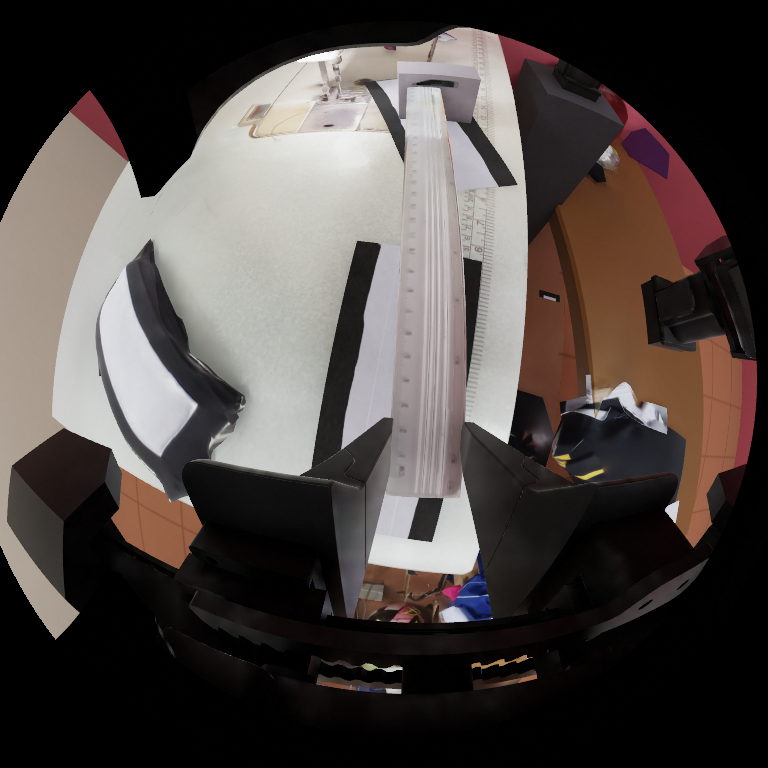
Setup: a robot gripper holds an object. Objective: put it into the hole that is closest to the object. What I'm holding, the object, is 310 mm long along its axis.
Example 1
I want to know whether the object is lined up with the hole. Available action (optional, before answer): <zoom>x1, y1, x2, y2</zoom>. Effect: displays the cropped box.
<zoom>380, 60, 480, 160</zoom>
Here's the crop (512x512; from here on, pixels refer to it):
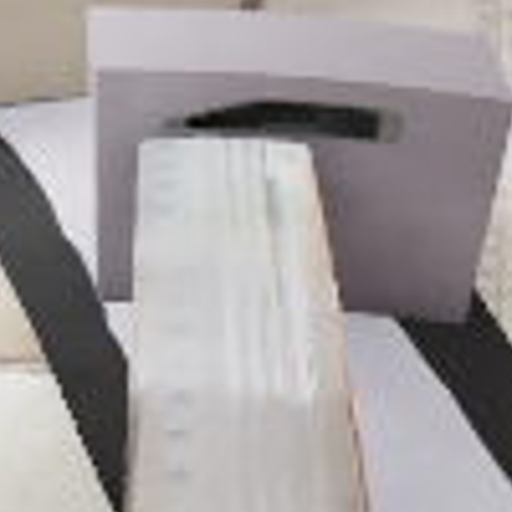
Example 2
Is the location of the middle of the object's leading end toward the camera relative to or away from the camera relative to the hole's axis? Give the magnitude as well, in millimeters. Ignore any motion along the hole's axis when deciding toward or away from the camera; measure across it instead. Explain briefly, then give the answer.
Leading end at [223, 142], hole at [284, 117]
Gap along the axis ≈ 2.4 mm
Pushed straight in, it lands at [222, 136]
Its miss has a component of 13.4 px away from the camera
Scale that way ≈ 4.32 px/mm
Offset = 13.4 / 4.32 = 3.1 mm
Final answer: away, 3.1 mm
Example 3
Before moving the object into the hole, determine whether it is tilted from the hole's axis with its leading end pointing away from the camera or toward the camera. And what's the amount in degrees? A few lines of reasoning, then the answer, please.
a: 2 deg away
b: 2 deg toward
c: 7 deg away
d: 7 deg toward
If it were straight, the object would be seen about 29° from end-on
It's seen about 22° from end-on
Its back end leans 29 - 22 = 7° toward the camera, so its leading end points away from the camera
Final answer: c
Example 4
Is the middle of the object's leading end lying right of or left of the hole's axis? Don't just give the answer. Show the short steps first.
Leading end at [223, 142], hole at [284, 117]
Gap along the axis ≈ 2.4 mm
Pushed straight in, it lands at [222, 136]
Its miss has a component of 64.1 px left
Scale that way ≈ 5.74 px/mm
Offset = 64.1 / 5.74 = 11.2 mm
Final answer: left
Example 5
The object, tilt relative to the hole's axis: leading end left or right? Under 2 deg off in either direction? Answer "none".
none
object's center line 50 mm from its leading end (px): [232, 249]
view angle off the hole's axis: 28 deg
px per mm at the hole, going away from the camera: 4.3
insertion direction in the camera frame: [0.01, -1.00, 0.04]
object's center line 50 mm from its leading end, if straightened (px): [246, 277]
